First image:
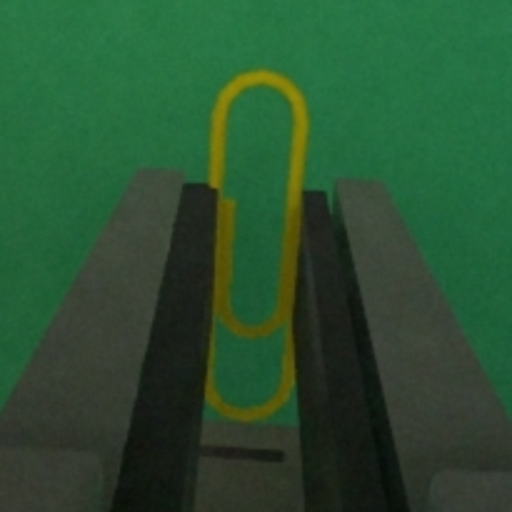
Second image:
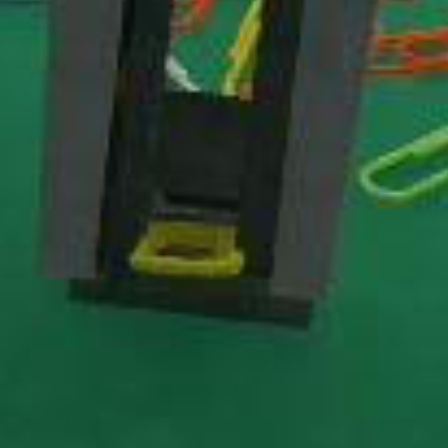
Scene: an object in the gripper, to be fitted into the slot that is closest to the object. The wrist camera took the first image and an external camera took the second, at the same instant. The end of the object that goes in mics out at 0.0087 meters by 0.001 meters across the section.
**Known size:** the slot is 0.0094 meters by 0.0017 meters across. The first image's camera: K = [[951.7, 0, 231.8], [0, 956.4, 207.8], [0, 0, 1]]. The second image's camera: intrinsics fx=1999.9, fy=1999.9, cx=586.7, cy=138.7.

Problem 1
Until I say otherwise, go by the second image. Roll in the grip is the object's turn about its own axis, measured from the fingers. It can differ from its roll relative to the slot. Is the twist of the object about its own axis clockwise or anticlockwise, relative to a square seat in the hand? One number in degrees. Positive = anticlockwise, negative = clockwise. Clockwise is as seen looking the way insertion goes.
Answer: +2

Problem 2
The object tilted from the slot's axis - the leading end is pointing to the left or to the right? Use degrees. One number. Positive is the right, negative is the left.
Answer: 0

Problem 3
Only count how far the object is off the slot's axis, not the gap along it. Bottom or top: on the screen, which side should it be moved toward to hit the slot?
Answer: top

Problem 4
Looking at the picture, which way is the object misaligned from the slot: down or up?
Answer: Down

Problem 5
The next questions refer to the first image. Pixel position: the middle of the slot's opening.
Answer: (236, 453)

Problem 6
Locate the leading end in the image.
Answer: (243, 421)

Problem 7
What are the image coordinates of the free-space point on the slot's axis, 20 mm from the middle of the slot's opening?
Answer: (250, 253)

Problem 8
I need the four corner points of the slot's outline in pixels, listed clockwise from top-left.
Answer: (185, 443), (287, 451), (287, 462), (184, 455)

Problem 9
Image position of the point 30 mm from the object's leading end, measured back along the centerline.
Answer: (267, 103)

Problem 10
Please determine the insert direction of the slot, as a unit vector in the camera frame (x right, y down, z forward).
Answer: [-0.06, 0.92, 0.39]

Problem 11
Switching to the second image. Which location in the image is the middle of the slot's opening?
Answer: (209, 206)

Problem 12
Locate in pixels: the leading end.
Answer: (199, 230)

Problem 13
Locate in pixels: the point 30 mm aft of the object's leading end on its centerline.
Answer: (178, 263)

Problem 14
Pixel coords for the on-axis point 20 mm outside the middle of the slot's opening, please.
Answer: (199, 219)

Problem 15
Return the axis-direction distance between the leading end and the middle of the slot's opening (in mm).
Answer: 2.1 mm

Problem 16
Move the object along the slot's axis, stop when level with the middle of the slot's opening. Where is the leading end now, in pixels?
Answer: (200, 228)

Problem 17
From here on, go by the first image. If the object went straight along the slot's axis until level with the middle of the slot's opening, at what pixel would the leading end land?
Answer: (242, 440)
